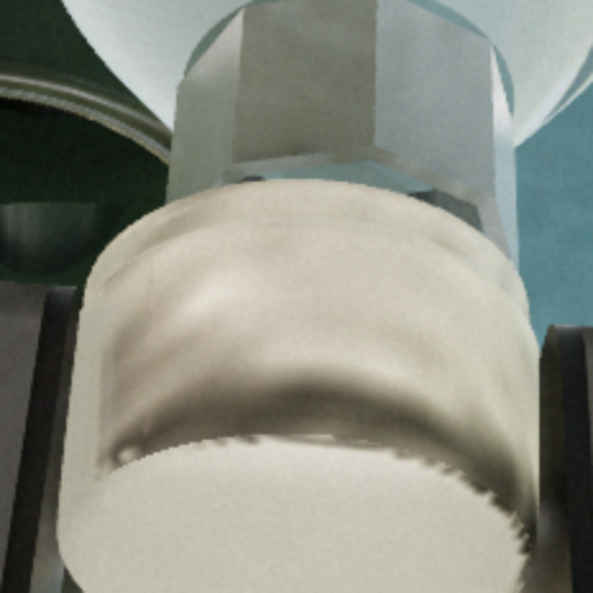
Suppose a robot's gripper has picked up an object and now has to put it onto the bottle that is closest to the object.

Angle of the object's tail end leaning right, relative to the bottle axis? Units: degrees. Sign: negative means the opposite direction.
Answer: 0
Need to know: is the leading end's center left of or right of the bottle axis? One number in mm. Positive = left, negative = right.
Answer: 2
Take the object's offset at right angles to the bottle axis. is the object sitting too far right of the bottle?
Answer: no
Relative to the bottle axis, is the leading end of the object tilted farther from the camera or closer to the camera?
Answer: Closer
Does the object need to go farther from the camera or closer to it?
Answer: Farther from the camera, by 4 mm.
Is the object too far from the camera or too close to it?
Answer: Too close to the camera, by 4 mm.
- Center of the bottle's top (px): (342, 264)
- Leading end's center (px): (306, 313)
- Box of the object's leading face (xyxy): [84, 176, 529, 431]
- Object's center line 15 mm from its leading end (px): (298, 508)
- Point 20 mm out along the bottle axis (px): (332, 504)
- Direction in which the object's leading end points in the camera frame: [0.02, -0.77, 0.64]
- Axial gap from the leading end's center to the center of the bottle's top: 8 mm
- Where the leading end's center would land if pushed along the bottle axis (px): (311, 227)
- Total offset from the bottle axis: 5 mm
